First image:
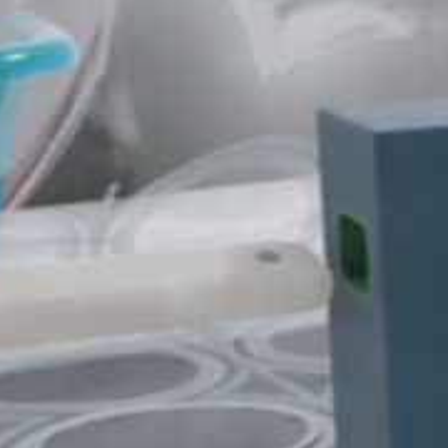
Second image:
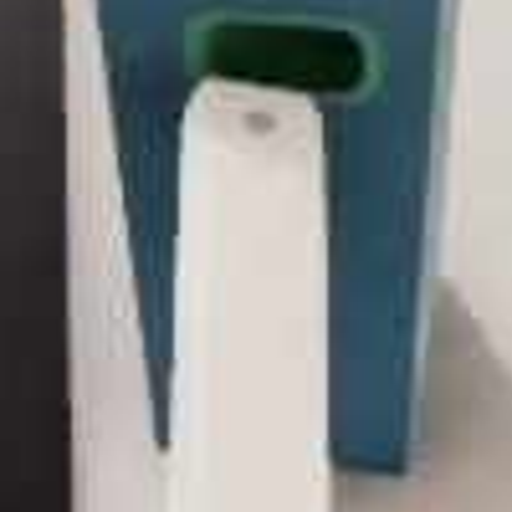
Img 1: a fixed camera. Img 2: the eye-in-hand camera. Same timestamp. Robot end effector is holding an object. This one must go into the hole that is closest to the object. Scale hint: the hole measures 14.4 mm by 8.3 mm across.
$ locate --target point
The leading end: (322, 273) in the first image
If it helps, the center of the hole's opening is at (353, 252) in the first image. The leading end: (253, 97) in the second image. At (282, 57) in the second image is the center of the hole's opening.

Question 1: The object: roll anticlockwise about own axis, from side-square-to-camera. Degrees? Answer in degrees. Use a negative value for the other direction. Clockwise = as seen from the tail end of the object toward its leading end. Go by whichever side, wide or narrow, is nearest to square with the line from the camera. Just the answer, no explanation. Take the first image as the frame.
-26.1
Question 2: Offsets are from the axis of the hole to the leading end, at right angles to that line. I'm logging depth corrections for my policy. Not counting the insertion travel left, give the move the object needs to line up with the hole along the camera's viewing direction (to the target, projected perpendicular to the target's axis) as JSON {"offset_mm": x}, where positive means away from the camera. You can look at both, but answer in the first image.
{"offset_mm": -2.6}
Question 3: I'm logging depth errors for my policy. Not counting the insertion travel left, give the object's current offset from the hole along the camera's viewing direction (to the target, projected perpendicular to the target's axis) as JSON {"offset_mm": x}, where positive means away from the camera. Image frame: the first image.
{"offset_mm": 2.6}
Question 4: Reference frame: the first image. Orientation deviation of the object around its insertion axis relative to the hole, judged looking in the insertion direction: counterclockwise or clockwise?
clockwise
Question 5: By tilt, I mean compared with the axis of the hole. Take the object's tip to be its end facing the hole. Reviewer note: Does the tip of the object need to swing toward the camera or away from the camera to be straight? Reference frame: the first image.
The tip needs to swing 8.4° toward the camera.
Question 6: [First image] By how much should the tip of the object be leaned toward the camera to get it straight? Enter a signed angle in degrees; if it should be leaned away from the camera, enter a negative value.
8.4°
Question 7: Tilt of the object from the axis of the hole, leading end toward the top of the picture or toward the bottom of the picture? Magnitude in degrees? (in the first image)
0.5° up
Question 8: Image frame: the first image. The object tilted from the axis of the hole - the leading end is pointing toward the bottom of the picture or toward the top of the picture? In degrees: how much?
0.5° up
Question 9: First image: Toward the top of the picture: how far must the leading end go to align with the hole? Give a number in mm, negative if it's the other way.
2.1
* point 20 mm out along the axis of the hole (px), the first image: (187, 268)
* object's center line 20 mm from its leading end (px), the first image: (162, 290)
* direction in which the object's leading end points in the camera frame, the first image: [0.92, -0.08, 0.38]
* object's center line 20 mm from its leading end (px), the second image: (251, 239)
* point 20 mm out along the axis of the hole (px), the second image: (248, 196)
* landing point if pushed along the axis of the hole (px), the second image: (259, 75)
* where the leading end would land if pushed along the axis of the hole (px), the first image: (350, 270)
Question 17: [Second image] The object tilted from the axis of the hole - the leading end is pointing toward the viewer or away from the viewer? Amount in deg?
2.7° away
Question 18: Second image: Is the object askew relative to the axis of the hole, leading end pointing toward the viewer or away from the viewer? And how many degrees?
2.7° away
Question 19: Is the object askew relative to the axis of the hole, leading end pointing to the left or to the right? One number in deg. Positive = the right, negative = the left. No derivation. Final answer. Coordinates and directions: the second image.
-8.0
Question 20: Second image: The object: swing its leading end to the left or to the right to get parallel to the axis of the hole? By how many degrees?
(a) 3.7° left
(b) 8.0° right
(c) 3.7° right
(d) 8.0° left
b
